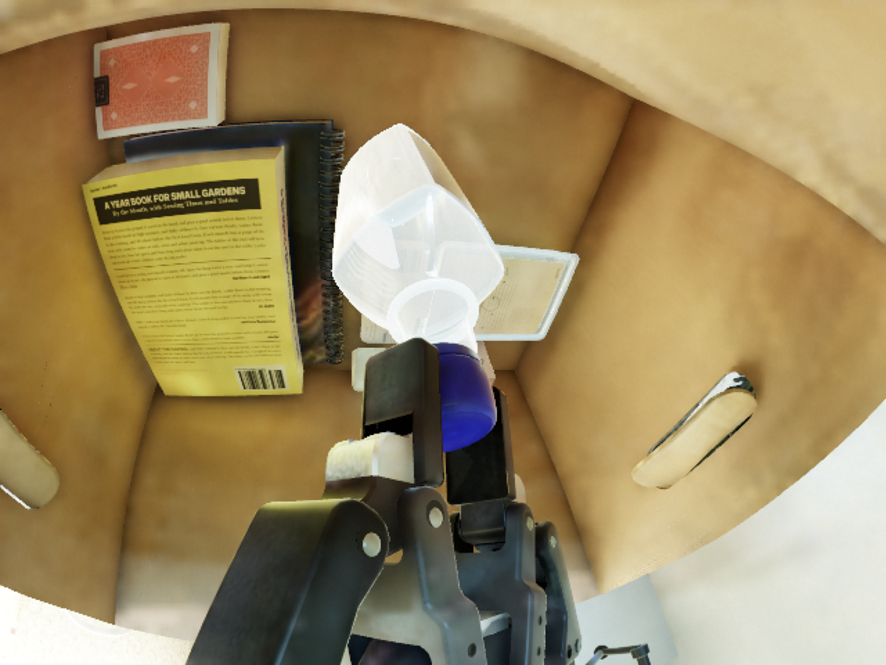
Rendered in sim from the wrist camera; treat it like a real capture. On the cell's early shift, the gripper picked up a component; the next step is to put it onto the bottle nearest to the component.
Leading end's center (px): x=433, y=371
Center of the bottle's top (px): x=443, y=354
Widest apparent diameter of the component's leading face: 96 px
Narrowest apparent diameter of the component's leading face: 54 px
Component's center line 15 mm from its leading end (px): x=444, y=413
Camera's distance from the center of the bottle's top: 12.3 cm
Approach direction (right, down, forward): [-0.19, -0.67, 0.71]
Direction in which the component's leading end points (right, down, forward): [-0.21, -0.74, 0.64]
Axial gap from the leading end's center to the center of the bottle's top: 5.3 mm
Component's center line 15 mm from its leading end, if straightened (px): x=442, y=410
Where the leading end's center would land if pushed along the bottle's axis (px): x=430, y=359
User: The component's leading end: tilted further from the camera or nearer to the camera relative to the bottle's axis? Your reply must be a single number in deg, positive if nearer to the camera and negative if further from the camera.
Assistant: 6
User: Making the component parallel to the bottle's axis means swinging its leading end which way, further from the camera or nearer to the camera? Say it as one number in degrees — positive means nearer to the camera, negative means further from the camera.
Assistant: -6
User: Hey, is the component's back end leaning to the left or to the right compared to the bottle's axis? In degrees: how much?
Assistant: 0°
